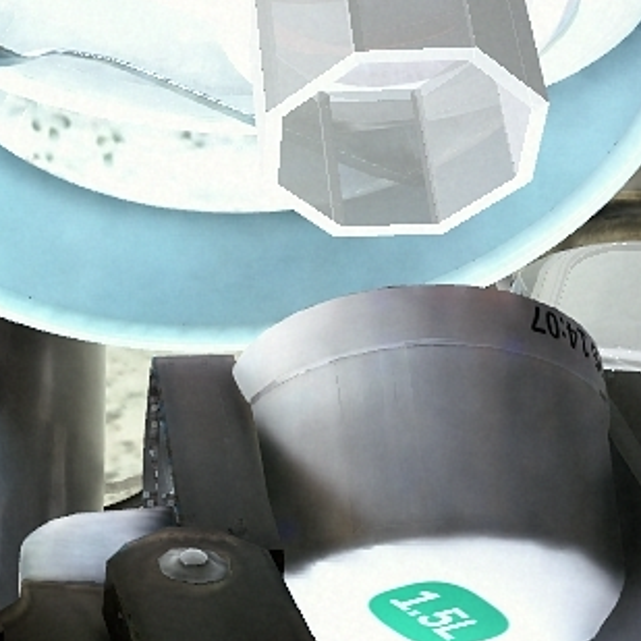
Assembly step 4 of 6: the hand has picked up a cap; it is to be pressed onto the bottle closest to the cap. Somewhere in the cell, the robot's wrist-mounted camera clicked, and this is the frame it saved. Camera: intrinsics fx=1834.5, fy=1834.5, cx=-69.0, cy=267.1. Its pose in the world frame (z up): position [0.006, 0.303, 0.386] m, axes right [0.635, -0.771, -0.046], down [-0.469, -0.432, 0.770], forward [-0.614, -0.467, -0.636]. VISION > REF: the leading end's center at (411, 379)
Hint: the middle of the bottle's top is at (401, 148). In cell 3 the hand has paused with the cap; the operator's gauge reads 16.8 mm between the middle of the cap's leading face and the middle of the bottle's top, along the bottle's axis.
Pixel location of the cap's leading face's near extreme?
(394, 282)
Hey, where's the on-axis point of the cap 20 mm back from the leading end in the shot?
(435, 592)
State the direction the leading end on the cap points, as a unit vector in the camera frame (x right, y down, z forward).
[0.05, -0.83, 0.55]
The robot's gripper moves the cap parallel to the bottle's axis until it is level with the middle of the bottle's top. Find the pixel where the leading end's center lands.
(389, 233)
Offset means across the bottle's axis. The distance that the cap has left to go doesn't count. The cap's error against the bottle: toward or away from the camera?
Away
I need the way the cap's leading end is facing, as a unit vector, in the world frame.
[0.08, 0.06, -0.99]
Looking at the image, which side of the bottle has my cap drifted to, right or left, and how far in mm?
Left, 2 mm
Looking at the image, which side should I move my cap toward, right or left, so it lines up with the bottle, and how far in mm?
Right, 2 mm
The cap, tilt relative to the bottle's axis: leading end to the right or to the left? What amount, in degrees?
Right, 2 degrees
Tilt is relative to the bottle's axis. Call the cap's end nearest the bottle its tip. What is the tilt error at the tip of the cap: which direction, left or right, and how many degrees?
Right, 2°
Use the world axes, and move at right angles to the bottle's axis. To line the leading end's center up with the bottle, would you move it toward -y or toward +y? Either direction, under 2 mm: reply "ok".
+y
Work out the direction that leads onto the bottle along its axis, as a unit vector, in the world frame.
[0.00, 0.00, -1.00]
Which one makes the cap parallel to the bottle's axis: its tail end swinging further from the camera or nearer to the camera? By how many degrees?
Nearer, 6 degrees
